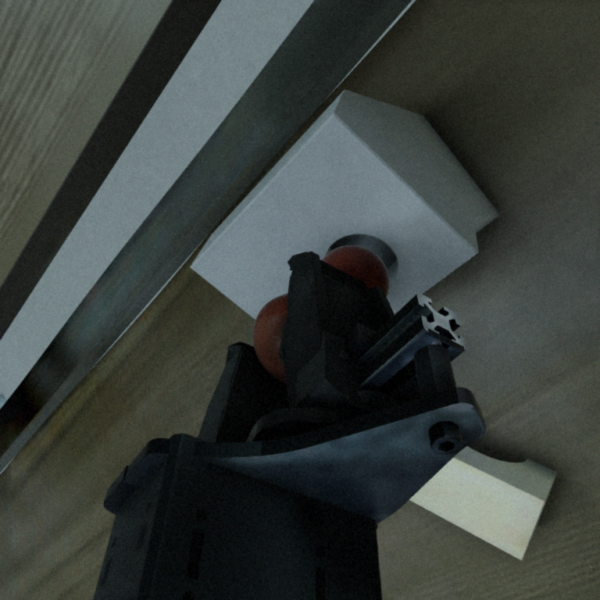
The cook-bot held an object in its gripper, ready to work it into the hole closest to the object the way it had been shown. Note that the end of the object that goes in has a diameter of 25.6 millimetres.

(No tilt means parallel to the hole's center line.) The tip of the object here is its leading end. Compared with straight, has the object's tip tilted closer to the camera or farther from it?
Farther from the camera.
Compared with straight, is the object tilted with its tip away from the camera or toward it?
It's tilted with its tip away from the camera.
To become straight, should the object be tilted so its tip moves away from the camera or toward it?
It should be tilted so its tip moves toward the camera.
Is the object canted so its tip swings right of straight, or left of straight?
Right
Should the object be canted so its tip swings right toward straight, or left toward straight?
Left
